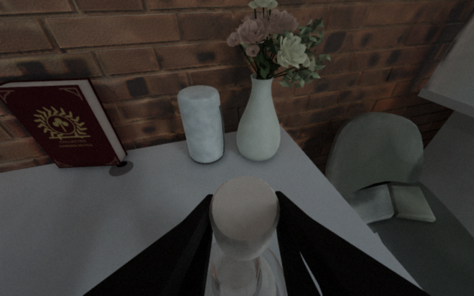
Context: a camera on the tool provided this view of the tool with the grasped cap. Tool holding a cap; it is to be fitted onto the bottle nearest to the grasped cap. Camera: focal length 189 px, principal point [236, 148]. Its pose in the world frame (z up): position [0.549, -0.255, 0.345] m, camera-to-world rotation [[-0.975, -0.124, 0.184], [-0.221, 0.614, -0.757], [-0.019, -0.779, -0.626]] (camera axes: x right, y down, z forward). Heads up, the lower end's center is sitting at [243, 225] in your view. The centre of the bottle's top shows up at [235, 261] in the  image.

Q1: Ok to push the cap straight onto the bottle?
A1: No. Tilt the cap's top 10° away from the viewer, pivoting on its lower end. Move the cap 5.5 mm to the left and 11.3 mm toward the viewer. Then push it straight on.

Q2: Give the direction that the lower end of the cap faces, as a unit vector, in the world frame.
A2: [0.03, -0.17, -0.99]

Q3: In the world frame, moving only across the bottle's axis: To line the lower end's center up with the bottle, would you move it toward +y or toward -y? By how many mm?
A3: +y, 12.3 mm

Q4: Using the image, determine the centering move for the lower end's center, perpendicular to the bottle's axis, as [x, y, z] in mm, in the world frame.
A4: [2.8, 12.3, 0.0]

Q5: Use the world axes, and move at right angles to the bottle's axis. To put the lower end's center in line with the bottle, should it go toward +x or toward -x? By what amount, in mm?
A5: +x, 2.8 mm

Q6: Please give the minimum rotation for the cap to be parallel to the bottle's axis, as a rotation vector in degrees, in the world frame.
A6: [10, 2, 0]

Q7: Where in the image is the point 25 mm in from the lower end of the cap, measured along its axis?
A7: [244, 208]

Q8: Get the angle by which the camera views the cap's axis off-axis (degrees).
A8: 19°

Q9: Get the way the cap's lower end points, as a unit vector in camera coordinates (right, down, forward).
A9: [0.02, 0.66, 0.75]

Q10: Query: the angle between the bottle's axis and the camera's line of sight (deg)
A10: 20°

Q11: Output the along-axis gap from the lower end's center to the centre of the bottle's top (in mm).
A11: 24.0 mm

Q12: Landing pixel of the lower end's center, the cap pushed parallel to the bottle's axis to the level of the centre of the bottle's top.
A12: [243, 243]

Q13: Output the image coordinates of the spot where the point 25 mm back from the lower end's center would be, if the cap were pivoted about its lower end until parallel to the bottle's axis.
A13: [244, 201]
